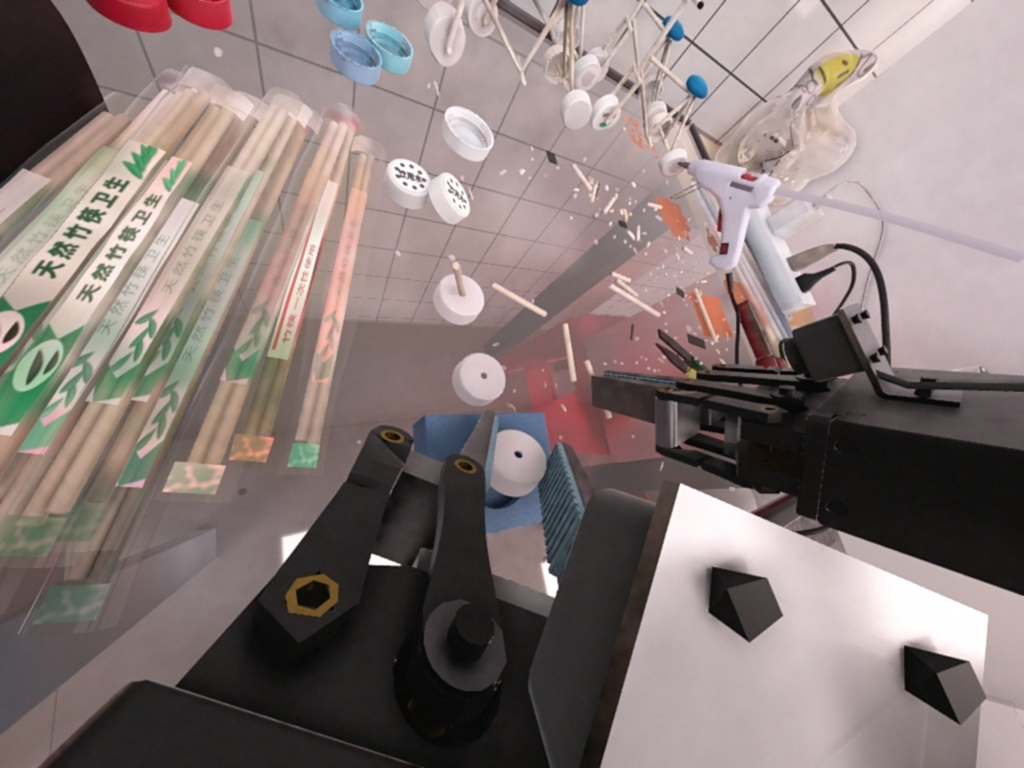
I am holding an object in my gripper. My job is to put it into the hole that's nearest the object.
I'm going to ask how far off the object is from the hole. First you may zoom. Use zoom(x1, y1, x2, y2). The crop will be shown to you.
zoom(440, 390, 570, 520)
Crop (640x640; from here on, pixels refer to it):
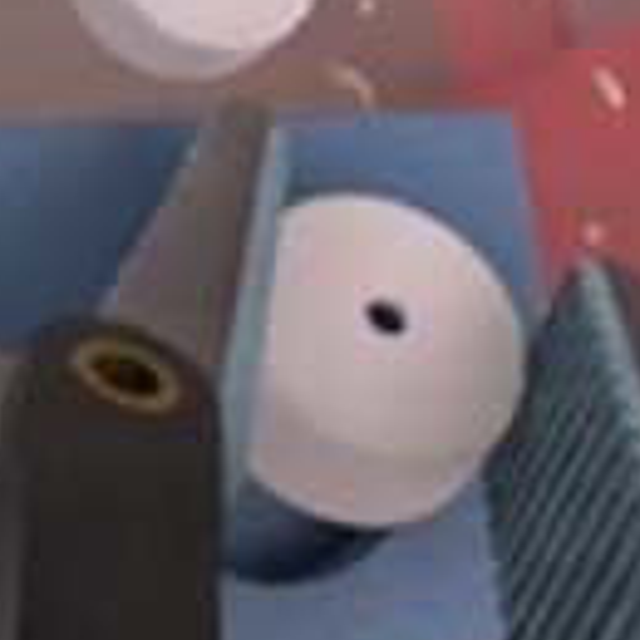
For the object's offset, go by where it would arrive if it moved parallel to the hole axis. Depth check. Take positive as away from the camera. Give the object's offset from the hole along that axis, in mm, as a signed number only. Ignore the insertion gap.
+3.5
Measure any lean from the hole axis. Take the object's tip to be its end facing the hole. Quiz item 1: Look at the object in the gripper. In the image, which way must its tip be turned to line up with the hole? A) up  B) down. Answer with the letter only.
A
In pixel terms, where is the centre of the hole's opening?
[285, 401]
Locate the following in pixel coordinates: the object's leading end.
[344, 379]
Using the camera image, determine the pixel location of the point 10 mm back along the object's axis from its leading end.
[381, 324]
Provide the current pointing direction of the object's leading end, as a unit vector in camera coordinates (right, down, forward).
[-0.36, 0.69, 0.63]
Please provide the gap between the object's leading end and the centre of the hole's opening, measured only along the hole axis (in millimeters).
6.6 mm
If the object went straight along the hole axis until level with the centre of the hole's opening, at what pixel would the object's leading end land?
[313, 386]
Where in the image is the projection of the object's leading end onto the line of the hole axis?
[316, 395]
